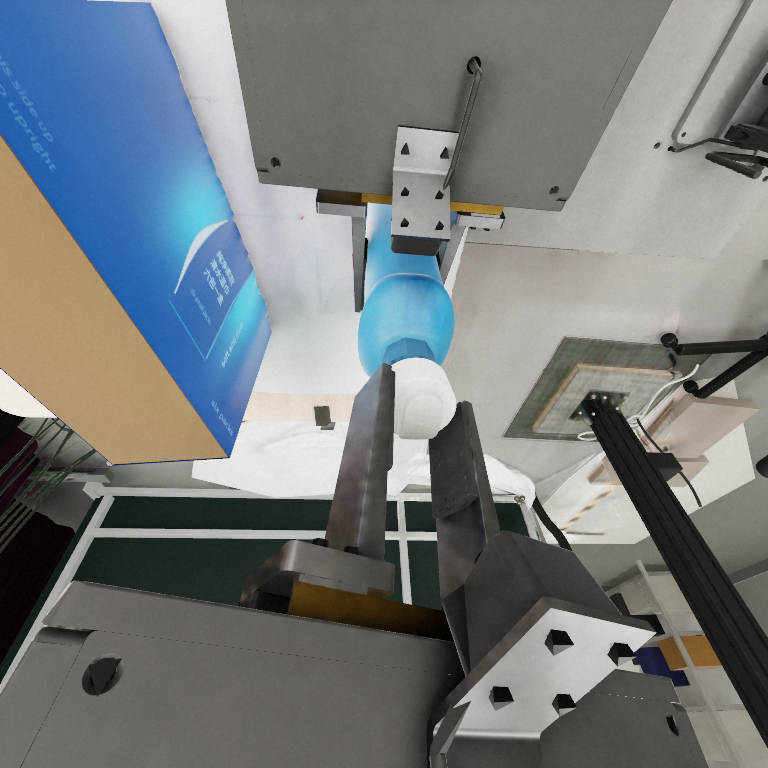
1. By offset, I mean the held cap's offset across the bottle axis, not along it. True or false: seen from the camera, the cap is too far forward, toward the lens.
True
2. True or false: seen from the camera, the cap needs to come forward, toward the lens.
False
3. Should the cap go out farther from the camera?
Yes
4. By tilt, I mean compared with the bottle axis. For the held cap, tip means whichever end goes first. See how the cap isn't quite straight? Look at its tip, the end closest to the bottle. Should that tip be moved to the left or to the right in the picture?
Right
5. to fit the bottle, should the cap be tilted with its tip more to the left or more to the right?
right
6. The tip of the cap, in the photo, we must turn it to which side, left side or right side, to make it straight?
right
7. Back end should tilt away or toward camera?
away
